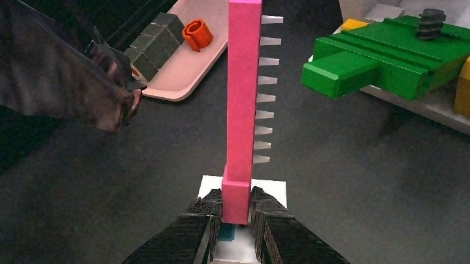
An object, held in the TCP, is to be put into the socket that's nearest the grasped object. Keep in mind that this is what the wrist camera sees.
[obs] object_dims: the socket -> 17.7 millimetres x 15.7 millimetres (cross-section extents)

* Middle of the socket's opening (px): x=217, y=223
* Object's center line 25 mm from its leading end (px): x=237, y=171
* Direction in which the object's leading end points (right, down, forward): [-0.02, 0.84, 0.54]
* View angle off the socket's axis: 40.9°
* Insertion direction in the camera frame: [-0.02, 0.83, 0.56]
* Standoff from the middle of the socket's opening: 12 mm
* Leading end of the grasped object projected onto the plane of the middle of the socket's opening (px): x=235, y=230
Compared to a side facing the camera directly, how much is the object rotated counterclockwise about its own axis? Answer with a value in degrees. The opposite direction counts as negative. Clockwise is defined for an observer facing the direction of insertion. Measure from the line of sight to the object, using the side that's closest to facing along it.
-4.5
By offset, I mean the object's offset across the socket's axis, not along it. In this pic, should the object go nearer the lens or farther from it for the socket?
Farther
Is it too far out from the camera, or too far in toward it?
Too far in toward the camera, 4 mm.
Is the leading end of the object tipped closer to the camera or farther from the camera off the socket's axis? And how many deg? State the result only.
1.0° closer
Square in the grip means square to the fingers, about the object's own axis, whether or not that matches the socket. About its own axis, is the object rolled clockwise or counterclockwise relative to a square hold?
Clockwise
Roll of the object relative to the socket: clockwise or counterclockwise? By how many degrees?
0.8° clockwise
